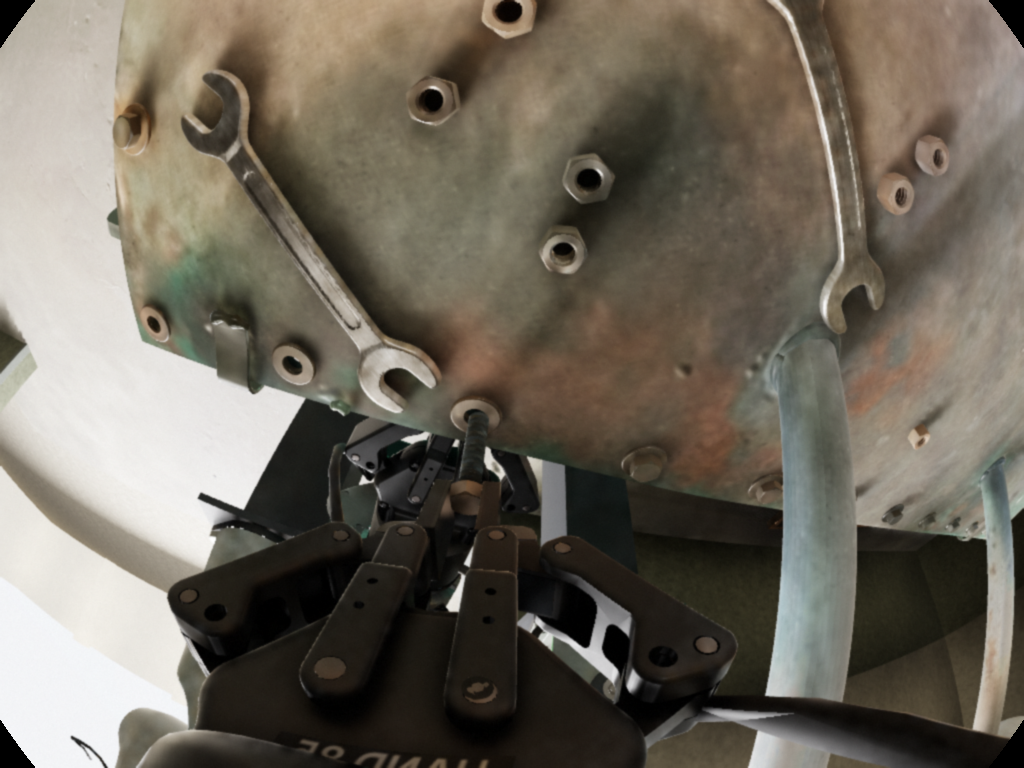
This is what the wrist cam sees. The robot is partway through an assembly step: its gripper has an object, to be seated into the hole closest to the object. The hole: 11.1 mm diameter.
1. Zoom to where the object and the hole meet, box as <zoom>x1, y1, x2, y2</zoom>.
<zoom>430, 380, 540, 490</zoom>
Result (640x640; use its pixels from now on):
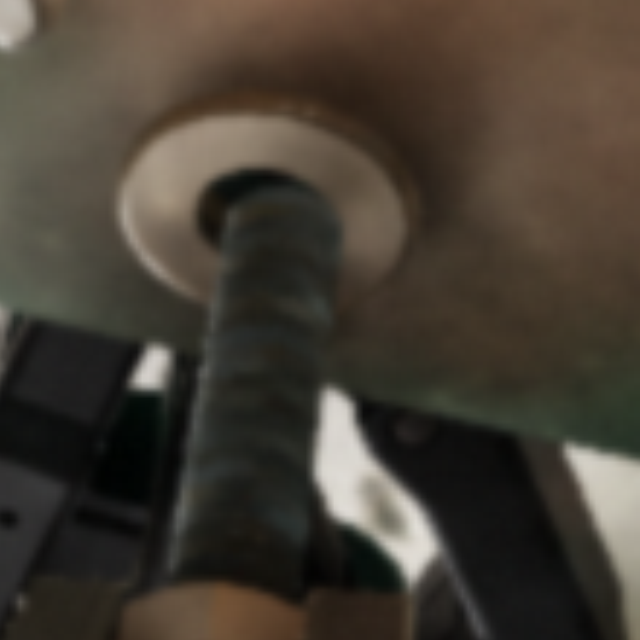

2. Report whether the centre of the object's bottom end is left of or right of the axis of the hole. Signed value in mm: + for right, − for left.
2

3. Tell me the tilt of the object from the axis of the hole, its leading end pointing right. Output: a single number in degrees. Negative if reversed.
-1

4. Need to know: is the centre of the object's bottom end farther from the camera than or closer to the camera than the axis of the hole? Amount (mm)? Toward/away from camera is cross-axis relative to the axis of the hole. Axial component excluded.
3 mm closer

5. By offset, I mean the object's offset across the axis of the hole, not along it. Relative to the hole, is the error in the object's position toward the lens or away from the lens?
Toward the lens

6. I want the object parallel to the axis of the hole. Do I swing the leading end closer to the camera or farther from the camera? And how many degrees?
1 deg farther
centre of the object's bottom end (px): [286, 222]
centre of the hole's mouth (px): [265, 218]
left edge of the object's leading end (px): [227, 212]
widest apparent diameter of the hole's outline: 142 px
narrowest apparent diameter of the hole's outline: 102 px
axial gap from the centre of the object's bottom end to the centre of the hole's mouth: 3 mm
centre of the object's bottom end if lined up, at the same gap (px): [260, 243]
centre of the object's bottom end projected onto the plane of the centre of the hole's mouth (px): [290, 197]
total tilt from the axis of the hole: 1 deg
